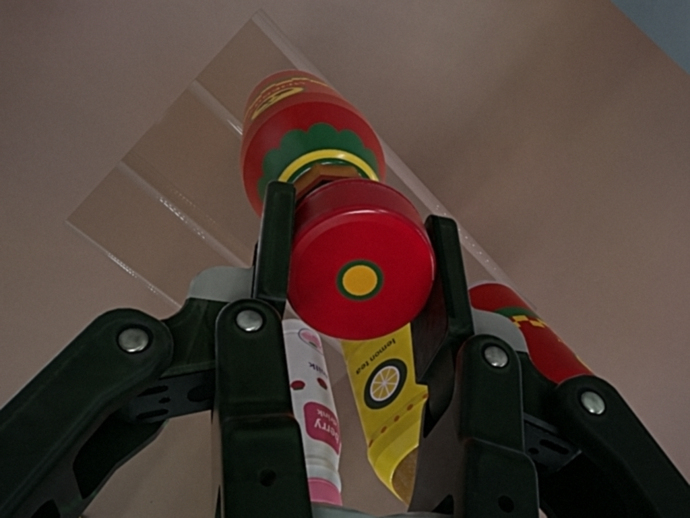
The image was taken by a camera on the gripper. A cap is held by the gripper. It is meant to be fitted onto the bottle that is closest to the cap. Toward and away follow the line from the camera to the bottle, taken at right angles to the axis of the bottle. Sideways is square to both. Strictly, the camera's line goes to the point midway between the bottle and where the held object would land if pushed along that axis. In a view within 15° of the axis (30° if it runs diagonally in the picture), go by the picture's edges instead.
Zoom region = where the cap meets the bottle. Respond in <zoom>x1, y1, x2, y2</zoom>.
<zoom>210, 110, 490, 390</zoom>
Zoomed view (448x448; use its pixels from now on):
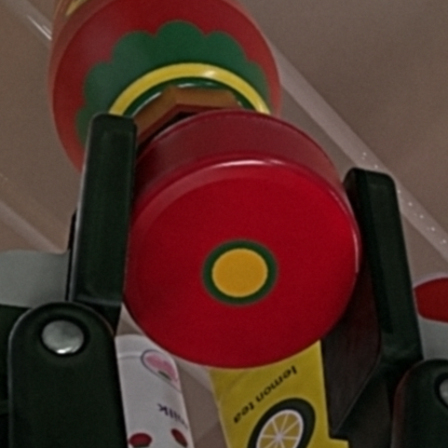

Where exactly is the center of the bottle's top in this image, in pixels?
(200, 181)

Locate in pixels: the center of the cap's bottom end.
(230, 213)

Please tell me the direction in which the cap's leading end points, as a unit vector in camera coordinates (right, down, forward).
[-0.05, -0.46, 0.88]

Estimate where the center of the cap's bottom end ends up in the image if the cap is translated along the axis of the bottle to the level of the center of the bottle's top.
(210, 169)

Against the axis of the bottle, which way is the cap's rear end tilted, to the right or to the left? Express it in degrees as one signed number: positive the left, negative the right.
+6.9

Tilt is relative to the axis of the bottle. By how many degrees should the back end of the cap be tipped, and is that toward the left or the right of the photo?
6.9°, toward the right.

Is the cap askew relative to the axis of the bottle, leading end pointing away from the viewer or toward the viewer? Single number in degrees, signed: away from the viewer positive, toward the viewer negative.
-1.7

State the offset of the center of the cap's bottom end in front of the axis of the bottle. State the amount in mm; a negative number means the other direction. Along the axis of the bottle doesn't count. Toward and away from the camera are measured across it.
+1.4

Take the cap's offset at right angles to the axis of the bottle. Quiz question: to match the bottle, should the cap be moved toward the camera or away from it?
Away from it
